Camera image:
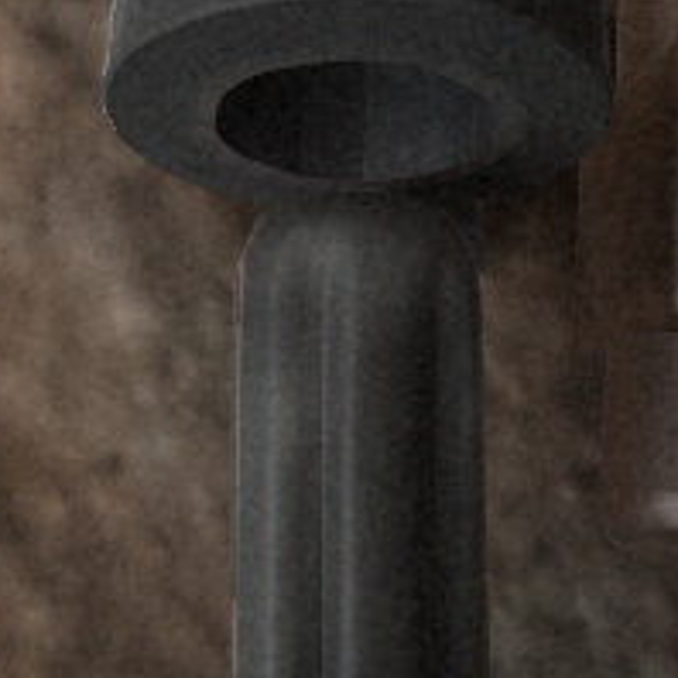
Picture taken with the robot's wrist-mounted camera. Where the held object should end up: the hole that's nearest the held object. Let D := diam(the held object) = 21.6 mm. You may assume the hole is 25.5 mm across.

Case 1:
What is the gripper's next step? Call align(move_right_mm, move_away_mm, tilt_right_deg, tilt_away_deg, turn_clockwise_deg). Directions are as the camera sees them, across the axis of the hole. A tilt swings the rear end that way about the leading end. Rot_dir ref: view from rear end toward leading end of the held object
align(-0.2, -2.6, -1, 1, 0)
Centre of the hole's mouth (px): (355, 128)
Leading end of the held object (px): (355, 209)
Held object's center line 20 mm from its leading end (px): (356, 435)
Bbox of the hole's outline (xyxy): [215, 59, 499, 181]
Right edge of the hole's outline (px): (498, 131)
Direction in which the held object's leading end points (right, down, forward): [0.00, -0.92, 0.38]
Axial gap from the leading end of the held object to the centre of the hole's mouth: 6.8 mm
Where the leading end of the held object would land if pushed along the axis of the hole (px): (357, 140)
